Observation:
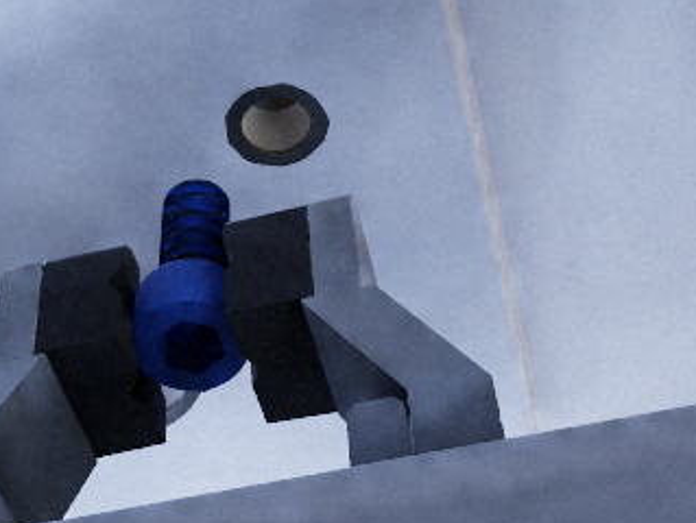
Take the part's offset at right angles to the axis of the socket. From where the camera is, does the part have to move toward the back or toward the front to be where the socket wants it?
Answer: front
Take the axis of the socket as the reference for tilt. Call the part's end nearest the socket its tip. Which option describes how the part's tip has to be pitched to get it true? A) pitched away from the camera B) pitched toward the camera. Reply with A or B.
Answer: B
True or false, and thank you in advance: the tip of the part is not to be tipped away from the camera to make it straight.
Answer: True
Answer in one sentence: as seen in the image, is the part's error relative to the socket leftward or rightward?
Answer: Its error is leftward.
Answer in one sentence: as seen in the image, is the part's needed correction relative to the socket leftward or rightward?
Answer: Its needed correction is rightward.
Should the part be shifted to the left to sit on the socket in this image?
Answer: No
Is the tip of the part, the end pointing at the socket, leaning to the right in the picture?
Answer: Yes
